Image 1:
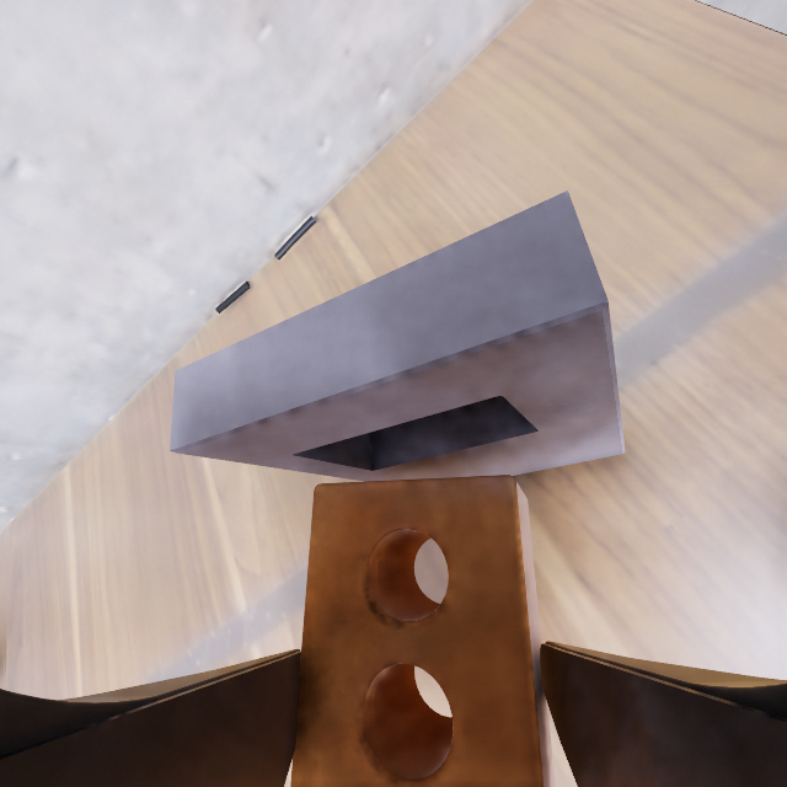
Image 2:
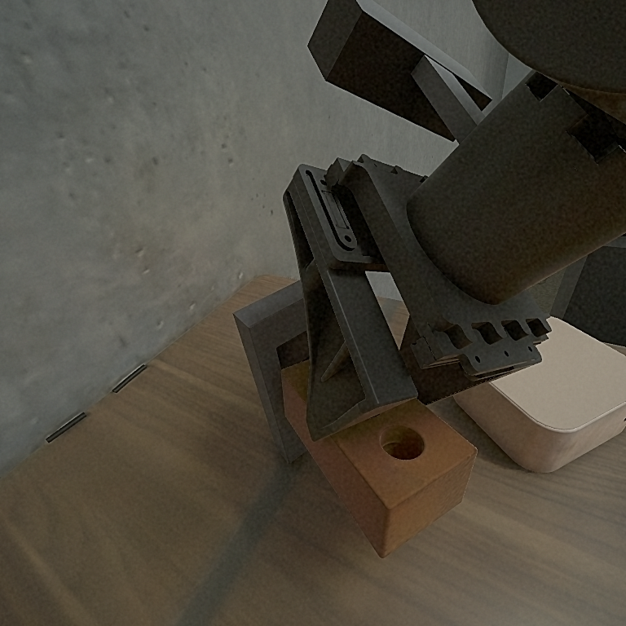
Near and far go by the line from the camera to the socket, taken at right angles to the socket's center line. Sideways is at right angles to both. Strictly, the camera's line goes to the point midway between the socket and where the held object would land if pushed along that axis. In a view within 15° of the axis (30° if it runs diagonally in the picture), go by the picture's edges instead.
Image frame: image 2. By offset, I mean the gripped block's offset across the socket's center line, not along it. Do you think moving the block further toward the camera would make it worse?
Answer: No
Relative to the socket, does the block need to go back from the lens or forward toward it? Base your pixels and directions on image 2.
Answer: Forward toward the lens, 10 mm.
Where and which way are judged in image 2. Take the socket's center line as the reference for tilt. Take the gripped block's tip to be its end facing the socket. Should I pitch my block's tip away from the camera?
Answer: No.
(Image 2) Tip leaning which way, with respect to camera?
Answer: Away from the camera.
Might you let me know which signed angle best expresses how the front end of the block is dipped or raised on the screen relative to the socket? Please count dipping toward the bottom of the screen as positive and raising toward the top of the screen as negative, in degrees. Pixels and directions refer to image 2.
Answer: -5°
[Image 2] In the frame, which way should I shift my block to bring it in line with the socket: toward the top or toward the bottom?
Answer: top
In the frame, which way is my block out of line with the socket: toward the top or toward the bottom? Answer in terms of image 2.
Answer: bottom
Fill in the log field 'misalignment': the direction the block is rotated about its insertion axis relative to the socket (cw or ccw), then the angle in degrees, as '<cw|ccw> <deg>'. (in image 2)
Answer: cw 8
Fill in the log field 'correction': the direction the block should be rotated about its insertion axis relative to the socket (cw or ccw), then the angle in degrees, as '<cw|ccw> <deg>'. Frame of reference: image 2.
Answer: ccw 8
